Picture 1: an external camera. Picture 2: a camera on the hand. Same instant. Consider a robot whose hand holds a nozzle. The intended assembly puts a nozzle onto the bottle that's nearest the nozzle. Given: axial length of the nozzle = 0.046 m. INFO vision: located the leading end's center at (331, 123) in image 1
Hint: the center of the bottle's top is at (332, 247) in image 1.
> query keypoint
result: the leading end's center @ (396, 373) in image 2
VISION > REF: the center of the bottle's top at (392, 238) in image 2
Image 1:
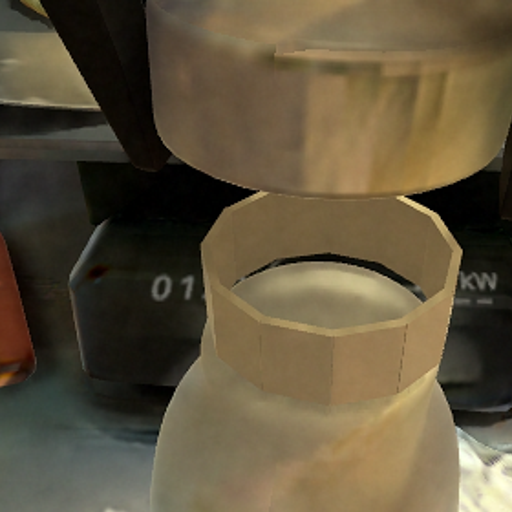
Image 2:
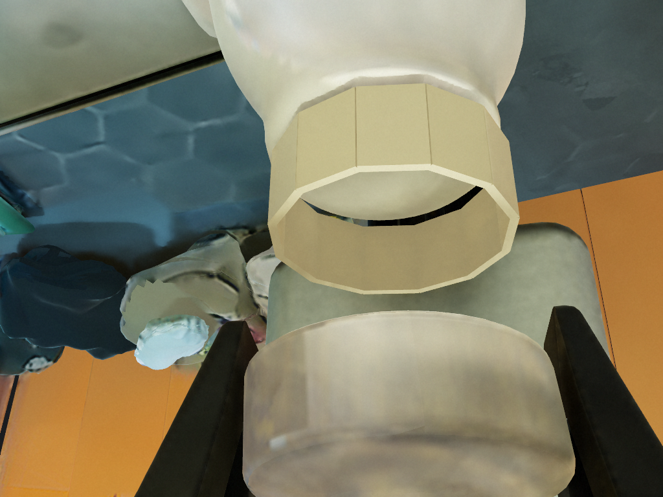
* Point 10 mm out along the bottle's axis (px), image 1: (334, 190)
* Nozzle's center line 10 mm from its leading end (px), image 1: (334, 45)
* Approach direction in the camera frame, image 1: [-0.03, 0.74, 0.67]
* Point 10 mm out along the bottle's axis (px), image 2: (394, 294)
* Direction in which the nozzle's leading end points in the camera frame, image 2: [0.02, -0.85, 0.53]
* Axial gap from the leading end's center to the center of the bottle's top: 21.4 mm
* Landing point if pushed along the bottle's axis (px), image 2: (391, 246)
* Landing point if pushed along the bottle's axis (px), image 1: (326, 258)
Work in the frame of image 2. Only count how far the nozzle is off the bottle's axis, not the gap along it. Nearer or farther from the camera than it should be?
farther
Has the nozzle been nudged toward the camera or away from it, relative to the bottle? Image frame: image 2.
Away from it
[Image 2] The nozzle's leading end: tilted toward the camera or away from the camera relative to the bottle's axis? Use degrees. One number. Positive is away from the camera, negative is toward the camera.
1
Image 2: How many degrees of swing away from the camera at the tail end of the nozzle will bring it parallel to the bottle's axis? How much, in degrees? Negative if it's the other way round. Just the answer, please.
1
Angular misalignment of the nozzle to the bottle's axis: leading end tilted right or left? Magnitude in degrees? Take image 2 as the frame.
Right, 1°
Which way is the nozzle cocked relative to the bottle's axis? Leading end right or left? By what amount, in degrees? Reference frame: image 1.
Right, 1°
